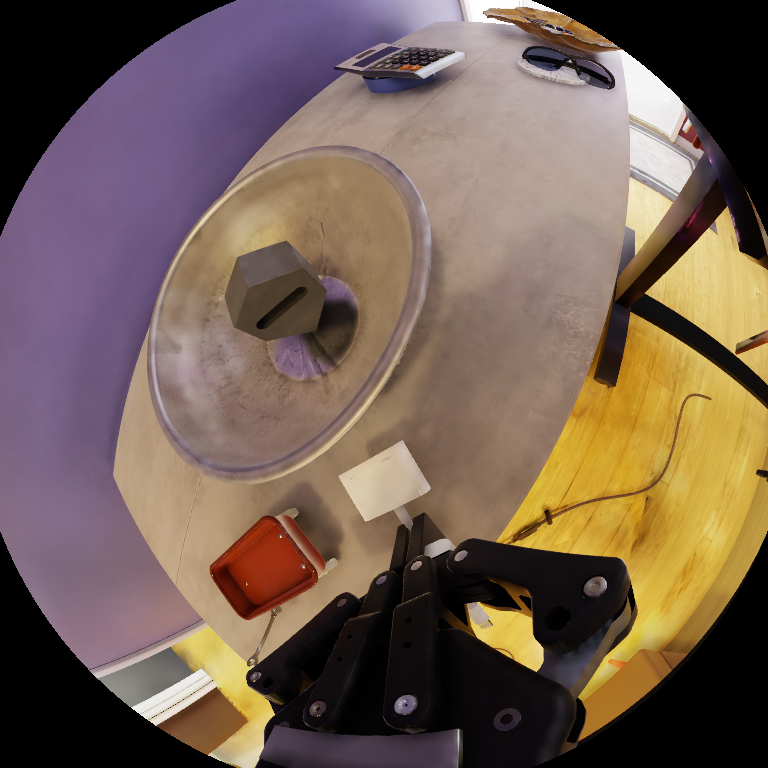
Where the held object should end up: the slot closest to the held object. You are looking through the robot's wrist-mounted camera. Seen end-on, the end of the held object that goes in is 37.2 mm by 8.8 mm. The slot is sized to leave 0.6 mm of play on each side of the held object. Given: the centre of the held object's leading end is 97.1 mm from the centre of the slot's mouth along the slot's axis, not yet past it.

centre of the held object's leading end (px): (369, 458)
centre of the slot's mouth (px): (281, 308)
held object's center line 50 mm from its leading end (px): (421, 544)
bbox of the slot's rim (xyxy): [256, 286, 307, 329]
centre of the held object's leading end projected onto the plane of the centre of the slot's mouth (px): (290, 310)
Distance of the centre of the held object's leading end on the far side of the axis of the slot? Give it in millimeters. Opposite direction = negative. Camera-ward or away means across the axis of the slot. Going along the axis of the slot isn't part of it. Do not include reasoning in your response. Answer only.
5.2
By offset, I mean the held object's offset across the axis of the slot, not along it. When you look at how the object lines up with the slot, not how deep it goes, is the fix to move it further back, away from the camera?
No
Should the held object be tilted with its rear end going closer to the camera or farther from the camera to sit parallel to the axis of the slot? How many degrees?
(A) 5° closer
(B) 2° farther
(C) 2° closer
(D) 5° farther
A
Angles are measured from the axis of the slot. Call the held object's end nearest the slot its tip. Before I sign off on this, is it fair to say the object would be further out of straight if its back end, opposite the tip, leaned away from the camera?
Yes
